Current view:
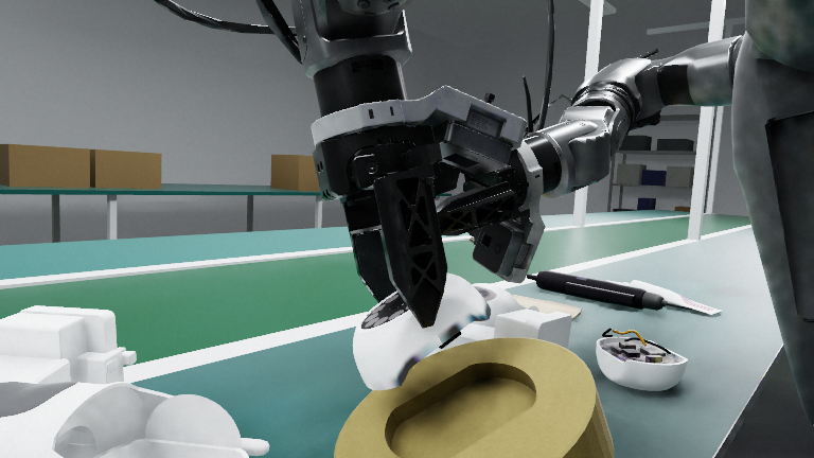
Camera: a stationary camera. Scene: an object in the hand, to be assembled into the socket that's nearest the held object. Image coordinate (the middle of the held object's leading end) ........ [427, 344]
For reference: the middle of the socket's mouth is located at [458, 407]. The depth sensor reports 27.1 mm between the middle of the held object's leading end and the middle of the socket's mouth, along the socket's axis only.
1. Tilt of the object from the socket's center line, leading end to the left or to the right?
right
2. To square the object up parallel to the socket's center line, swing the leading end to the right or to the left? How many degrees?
left, 10.5°
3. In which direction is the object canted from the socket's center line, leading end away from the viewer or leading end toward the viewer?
toward
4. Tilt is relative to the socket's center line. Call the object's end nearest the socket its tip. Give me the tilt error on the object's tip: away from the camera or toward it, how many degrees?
Toward the camera, 6.3°
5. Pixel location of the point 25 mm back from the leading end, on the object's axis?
[405, 307]
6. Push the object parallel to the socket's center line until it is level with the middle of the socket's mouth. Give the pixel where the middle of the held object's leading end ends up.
[443, 384]
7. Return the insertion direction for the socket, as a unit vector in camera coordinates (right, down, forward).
[0.34, 0.91, 0.22]
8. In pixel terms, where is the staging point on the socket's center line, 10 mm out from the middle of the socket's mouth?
[452, 391]
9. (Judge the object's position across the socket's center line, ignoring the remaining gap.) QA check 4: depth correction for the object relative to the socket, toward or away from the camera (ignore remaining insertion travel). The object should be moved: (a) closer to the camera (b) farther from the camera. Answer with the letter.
a
